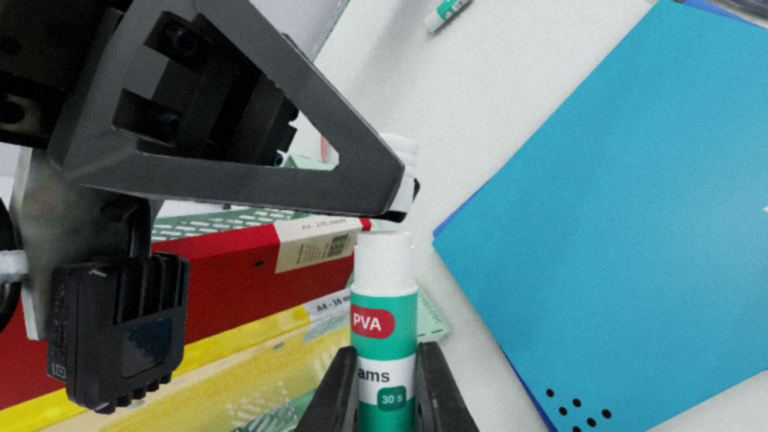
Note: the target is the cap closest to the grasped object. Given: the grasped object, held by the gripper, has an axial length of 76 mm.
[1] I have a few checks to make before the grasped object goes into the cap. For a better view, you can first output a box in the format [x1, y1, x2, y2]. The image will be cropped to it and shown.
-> [230, 130, 520, 420]
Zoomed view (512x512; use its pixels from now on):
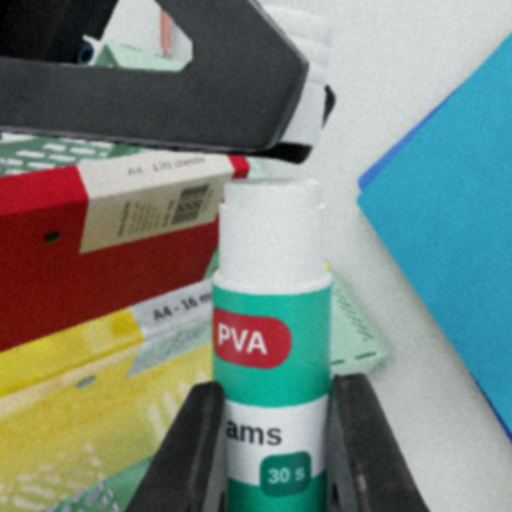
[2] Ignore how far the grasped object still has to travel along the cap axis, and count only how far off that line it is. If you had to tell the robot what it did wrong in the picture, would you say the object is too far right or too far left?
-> I'd say it's too far right.
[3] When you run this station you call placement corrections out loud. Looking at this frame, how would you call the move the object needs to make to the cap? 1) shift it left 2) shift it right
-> 1
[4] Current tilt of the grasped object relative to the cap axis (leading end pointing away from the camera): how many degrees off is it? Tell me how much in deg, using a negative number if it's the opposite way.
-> 0
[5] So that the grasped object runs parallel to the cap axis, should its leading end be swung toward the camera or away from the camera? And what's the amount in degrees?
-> 0°
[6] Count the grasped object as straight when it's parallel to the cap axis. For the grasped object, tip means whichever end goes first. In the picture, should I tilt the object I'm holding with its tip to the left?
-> No
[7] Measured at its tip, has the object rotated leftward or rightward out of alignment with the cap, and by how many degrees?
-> Leftward, 6°
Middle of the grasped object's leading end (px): (272, 180)
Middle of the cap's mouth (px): (260, 139)
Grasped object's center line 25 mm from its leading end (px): (271, 333)
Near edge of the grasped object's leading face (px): (273, 183)
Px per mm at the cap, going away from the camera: 0.1
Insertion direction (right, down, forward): [0.12, -0.99, 0.00]
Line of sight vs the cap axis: 89°
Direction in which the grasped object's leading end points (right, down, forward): [0.01, -1.00, -0.01]
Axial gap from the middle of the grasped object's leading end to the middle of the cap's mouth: 6.5 mm
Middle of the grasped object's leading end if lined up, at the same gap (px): (255, 177)
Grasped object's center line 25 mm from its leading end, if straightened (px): (254, 332)
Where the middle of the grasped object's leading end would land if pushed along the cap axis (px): (277, 140)
